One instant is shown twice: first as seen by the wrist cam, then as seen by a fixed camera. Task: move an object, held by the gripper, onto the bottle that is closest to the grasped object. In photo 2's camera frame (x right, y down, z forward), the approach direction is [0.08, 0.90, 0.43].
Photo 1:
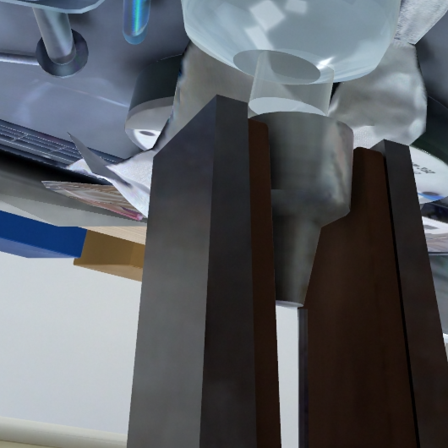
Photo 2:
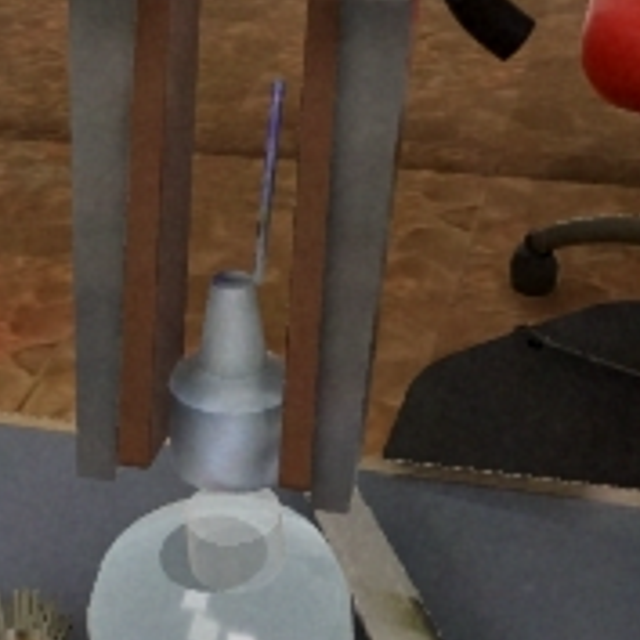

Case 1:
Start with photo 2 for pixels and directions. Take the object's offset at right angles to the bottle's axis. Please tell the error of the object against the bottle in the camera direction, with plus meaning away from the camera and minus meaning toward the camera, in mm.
+4 mm
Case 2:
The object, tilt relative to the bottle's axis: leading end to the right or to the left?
left
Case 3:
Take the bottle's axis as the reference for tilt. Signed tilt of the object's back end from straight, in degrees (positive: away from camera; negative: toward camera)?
+5°
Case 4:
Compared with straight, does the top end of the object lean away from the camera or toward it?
away
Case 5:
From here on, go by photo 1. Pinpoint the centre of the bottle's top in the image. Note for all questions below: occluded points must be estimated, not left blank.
x=287, y=112
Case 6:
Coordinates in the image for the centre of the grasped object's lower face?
x=297, y=132
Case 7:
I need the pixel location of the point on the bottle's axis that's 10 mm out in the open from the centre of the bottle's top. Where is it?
x=273, y=191
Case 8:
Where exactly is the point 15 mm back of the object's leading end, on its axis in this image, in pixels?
x=287, y=259
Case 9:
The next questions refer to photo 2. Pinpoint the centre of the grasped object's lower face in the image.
x=233, y=455
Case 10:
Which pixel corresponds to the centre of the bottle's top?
x=233, y=510
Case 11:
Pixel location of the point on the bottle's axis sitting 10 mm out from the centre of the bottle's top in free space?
x=226, y=429
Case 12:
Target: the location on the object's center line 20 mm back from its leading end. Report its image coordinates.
x=232, y=278
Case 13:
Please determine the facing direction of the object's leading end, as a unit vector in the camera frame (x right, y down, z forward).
[0.01, 0.94, 0.35]
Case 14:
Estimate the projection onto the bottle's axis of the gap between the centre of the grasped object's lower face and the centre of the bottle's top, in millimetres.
3
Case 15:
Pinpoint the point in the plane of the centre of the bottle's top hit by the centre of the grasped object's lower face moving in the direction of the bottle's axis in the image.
x=235, y=482
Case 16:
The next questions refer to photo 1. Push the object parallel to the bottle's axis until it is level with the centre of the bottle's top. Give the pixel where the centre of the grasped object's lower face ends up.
x=302, y=104
